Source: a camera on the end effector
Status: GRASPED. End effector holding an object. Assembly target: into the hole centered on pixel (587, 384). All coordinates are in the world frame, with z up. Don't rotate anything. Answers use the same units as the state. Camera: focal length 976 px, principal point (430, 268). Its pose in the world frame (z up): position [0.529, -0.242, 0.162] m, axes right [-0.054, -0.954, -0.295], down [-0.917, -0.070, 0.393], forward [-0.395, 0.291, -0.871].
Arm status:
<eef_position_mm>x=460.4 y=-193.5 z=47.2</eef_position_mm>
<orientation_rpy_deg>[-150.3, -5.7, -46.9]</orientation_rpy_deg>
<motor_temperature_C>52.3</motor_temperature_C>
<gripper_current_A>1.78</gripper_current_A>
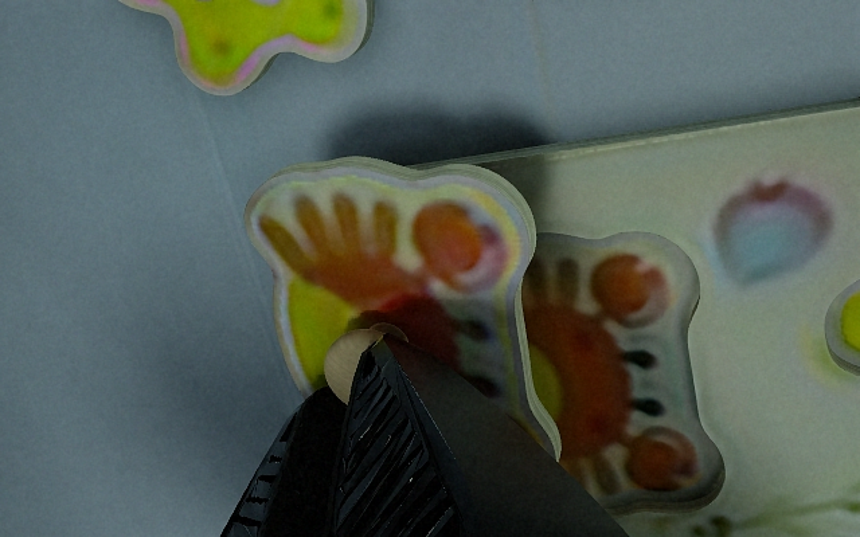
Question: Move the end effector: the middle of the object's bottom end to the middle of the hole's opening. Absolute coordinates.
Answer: x=437.4 y=-216.3 z=17.6
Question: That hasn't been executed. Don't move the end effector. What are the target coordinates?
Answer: x=460.4 y=-193.5 z=47.2
